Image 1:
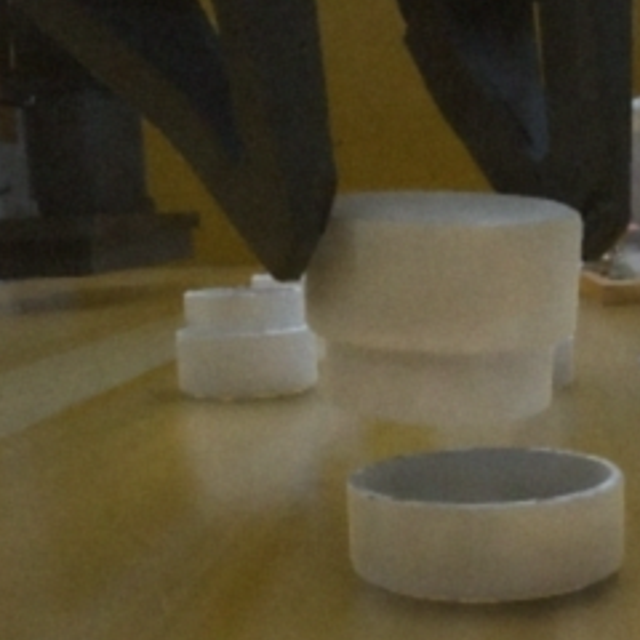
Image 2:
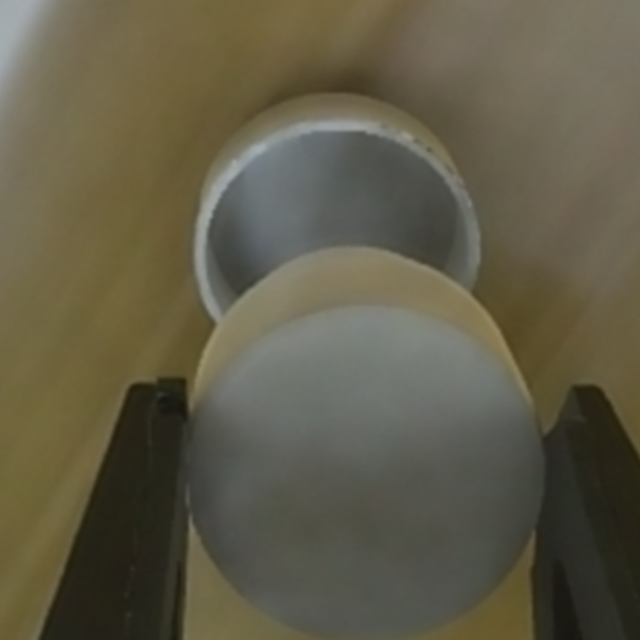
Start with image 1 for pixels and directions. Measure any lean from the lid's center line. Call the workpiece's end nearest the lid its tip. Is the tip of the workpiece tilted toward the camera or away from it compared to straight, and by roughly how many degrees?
Away from the camera, 6°

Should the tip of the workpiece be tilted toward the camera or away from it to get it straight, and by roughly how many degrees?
Toward the camera, 6°

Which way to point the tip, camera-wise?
Toward the camera.

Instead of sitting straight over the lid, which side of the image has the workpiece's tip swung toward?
Left

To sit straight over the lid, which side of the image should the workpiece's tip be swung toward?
Right

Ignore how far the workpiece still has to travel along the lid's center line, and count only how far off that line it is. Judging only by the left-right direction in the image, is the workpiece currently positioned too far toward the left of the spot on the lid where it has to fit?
Yes

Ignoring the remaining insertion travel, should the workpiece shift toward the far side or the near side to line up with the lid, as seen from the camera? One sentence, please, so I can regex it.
It should shift toward the near side.
